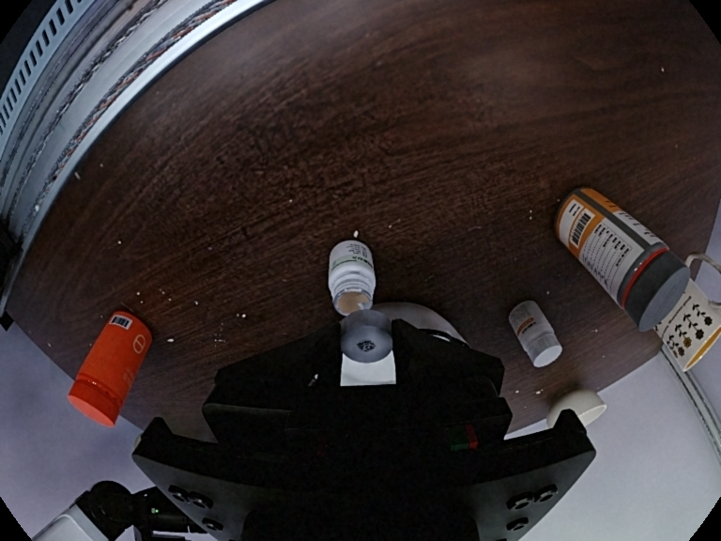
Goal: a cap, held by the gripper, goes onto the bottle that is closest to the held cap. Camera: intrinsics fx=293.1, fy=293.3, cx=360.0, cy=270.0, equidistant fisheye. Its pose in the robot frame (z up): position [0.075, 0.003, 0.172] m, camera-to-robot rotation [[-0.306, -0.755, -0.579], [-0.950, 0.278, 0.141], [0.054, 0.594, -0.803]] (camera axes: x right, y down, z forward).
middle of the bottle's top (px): (353, 303)
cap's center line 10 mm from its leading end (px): (366, 343)
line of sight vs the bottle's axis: 43.0°
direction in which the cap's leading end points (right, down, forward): [0.02, -0.50, 0.87]
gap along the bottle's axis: 25 mm
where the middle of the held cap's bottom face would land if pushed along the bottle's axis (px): (363, 295)

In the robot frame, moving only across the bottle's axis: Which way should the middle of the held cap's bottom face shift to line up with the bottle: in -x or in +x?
-x

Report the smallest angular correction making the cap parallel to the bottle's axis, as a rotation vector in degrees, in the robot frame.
[2, -8, 0]

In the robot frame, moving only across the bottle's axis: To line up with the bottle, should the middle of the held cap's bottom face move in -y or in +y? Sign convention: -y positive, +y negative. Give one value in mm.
-7

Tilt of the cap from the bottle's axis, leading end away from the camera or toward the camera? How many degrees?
away, 6.9°

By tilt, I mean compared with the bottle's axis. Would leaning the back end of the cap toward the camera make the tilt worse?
Yes

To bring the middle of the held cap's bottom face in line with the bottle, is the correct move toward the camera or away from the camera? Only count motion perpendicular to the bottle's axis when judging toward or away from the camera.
away

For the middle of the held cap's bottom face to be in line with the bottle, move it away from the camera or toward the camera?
away

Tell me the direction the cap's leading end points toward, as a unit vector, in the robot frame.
[-0.13, -0.04, -0.99]

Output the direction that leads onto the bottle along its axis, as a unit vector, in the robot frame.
[0.00, 0.00, -1.00]
